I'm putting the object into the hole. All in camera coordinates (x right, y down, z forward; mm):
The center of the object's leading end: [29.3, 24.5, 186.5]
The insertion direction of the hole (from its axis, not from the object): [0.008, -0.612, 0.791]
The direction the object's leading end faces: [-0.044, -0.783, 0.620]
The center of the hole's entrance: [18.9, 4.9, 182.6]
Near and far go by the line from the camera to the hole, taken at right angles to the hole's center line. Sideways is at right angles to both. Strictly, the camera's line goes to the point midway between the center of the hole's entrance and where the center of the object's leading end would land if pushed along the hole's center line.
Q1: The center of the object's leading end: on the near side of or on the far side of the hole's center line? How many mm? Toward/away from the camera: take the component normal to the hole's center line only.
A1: far side, 20 mm
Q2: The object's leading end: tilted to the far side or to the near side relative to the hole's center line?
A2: near side
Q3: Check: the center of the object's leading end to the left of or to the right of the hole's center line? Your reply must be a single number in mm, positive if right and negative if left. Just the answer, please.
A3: 7
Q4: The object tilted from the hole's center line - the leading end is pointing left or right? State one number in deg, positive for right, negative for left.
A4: 0
